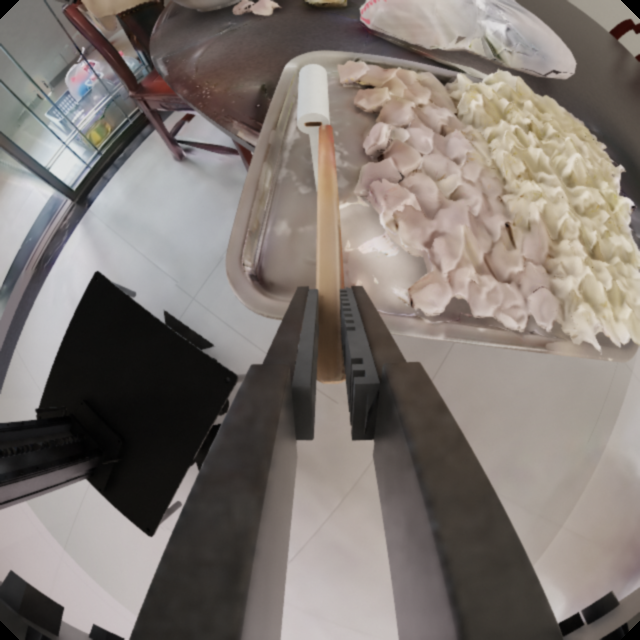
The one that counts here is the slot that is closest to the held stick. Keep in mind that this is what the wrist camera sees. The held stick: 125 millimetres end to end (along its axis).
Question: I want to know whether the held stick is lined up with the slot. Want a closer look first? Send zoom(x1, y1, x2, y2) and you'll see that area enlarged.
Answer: zoom(290, 90, 390, 190)
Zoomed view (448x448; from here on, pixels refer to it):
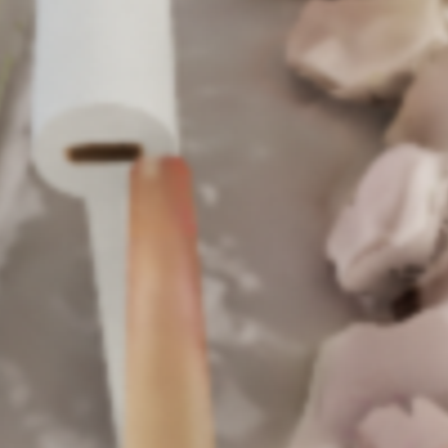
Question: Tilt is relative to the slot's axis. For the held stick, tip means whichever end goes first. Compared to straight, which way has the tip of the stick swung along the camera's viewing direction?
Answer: Away from the camera
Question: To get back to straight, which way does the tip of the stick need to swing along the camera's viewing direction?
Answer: Toward the camera
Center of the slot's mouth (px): (104, 153)
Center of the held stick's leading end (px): (159, 161)
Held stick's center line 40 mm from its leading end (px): (167, 376)
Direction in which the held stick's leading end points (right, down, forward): [0.00, -0.93, 0.38]
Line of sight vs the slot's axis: 44°
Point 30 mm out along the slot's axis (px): (105, 347)
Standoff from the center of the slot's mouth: 1.8 mm
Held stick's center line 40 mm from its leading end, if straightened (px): (170, 437)
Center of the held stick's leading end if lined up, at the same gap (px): (104, 163)
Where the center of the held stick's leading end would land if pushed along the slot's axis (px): (159, 151)
